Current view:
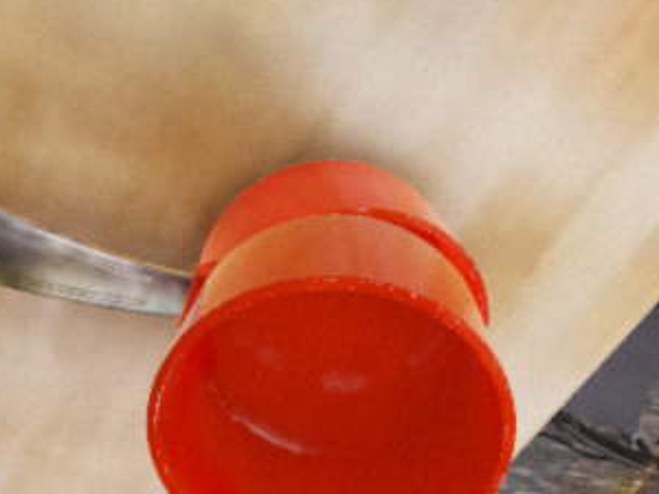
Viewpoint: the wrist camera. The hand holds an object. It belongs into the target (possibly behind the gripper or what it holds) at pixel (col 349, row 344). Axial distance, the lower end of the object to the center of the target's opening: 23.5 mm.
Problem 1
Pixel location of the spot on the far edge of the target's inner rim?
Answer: (381, 439)
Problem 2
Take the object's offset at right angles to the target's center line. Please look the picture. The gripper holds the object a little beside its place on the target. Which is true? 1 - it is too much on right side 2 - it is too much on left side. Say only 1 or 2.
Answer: 2
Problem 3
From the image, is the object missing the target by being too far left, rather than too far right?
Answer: Yes
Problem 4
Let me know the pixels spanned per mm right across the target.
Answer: 4.0
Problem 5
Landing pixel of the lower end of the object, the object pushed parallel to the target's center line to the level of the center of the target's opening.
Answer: (318, 290)
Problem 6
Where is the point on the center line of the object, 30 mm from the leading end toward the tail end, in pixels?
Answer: (333, 435)
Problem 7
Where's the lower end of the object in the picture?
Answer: (336, 347)
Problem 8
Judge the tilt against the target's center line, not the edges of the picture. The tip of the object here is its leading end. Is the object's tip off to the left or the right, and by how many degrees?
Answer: The right, 9.7°
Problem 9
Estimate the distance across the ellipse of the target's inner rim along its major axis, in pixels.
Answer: 278 px
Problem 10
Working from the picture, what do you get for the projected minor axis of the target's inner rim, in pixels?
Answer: 224 px
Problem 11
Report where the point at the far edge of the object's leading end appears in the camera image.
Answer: (370, 456)
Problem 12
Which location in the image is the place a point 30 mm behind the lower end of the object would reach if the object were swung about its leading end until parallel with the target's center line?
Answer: (368, 445)
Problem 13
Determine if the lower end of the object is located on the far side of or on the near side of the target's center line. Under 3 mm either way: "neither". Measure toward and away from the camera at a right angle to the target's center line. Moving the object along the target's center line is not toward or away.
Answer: Near side
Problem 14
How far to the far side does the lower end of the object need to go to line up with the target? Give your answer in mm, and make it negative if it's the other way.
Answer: +17.9
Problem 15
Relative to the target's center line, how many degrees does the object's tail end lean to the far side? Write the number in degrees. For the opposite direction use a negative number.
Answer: -7.9
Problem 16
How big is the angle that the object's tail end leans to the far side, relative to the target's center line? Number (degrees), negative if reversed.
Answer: -7.9
